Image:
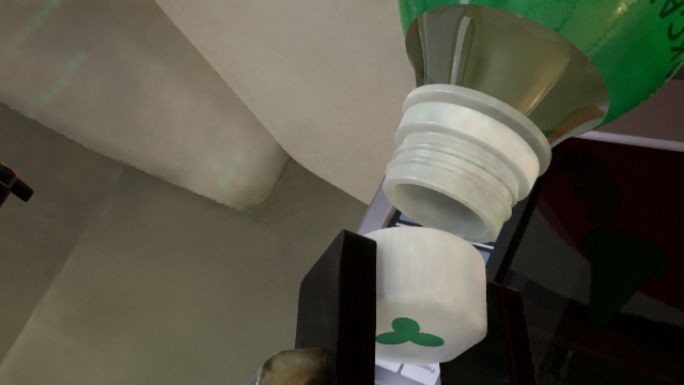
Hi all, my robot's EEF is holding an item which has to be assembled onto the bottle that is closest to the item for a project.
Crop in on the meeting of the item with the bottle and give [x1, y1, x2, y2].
[330, 140, 560, 370]
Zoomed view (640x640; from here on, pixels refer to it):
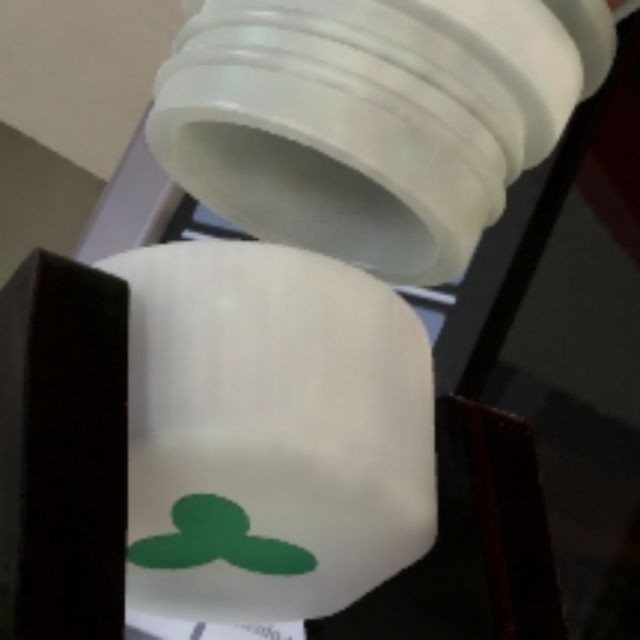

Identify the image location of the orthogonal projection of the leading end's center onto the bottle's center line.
(244, 317)

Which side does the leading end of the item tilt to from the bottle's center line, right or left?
left

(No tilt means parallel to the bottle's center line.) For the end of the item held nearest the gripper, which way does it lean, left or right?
right

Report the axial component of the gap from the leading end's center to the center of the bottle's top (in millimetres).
10 mm

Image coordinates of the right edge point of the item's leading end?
(421, 376)

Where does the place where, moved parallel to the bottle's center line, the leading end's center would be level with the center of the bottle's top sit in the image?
(278, 236)

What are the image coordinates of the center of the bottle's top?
(299, 201)

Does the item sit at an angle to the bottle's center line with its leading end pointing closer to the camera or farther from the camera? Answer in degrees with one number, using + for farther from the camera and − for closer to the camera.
18

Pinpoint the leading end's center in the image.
(226, 346)

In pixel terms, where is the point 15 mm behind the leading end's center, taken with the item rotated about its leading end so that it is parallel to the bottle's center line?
(141, 525)

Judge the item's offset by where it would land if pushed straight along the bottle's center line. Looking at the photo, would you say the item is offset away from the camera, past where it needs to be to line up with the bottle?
Yes

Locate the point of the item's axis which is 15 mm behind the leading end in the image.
(221, 527)

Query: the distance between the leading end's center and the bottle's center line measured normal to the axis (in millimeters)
9 mm
